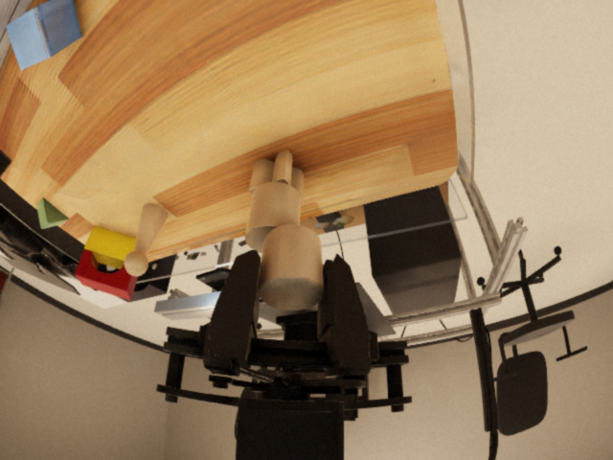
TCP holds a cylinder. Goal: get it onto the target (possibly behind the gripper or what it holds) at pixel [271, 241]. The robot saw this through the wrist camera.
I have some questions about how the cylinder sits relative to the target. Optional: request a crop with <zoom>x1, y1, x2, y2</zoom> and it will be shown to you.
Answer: <zoom>230, 190, 380, 340</zoom>
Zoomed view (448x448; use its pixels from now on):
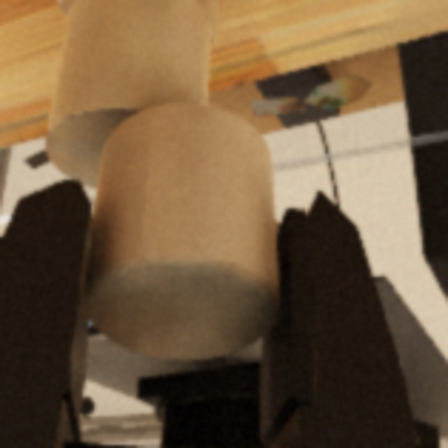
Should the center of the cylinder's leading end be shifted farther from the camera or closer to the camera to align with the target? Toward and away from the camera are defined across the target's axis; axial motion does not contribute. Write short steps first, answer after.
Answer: Leading end at (187, 161), target at (124, 155)
Gap along the axis ≈ 3.6 mm
Pushed straight on, it lands at (188, 144)
Its miss has a component of 16.4 px closer to the camera
Scale that way ≈ 3.11 px/mm
Offset = 16.4 / 3.11 = 5.3 mm
Answer: farther
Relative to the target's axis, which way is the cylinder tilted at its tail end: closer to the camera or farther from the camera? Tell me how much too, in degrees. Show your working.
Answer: Leading end at (187, 161)
30 mm back along its center line: (180, 311)
If it were straight, that would be at (178, 328)
The difference has a component of 13.6 px closer to the camera
At about 2.41 px/mm, that's 13.6 / 2.41 = 5.6 mm
Its tail end leans asin(5.6 / 30) = 11° that way, so its leading end points farther from the camera
Answer: closer, 11°
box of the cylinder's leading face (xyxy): [102, 99, 272, 215]
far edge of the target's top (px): (124, 195)
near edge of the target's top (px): (125, 107)
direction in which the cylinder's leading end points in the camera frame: [0.00, -0.70, 0.72]
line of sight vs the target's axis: 58°
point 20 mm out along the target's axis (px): (114, 257)
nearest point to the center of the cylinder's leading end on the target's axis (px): (123, 172)
